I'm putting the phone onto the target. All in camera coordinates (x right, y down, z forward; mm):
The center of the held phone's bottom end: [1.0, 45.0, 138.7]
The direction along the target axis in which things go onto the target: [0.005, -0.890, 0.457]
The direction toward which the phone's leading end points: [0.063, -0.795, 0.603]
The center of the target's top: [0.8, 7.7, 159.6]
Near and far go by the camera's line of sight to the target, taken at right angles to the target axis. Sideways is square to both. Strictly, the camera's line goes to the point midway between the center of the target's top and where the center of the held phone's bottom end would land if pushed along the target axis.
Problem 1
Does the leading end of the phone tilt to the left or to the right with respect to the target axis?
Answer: Right
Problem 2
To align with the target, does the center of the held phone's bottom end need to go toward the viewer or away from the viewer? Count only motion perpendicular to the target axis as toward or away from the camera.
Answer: Away
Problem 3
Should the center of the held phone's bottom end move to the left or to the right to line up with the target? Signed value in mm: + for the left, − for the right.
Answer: 0.4
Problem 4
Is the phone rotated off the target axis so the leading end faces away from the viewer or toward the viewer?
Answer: Away
